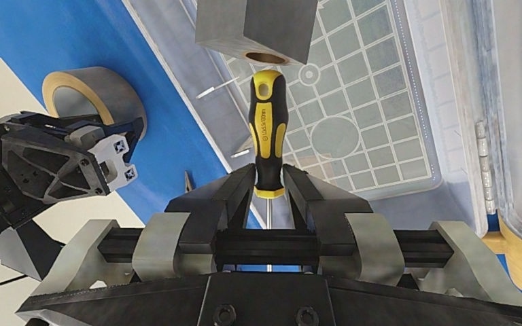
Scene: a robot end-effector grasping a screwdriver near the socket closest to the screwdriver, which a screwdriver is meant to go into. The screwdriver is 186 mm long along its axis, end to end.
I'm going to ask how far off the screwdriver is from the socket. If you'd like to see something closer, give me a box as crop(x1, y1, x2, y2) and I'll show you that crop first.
crop(160, 40, 350, 230)
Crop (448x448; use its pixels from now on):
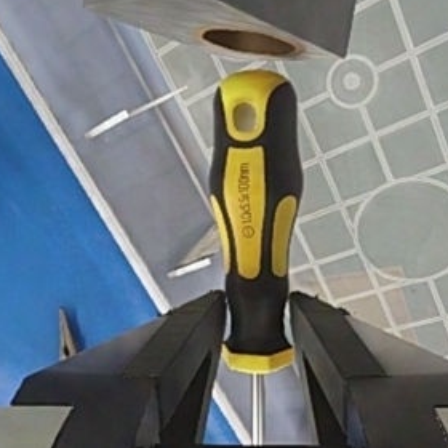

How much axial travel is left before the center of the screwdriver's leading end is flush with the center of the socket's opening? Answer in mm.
6.9 mm

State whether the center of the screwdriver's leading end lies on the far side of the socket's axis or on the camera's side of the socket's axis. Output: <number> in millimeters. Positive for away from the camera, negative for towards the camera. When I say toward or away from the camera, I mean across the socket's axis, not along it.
-0.6

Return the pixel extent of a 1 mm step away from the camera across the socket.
0.8

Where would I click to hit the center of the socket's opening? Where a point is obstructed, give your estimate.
(248,43)

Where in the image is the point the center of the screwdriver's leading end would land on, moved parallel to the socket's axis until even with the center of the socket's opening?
(258,44)

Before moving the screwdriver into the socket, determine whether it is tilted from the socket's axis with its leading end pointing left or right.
Left

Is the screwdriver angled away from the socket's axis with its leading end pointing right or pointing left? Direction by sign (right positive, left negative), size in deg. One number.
-8.9

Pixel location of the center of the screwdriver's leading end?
(255,70)
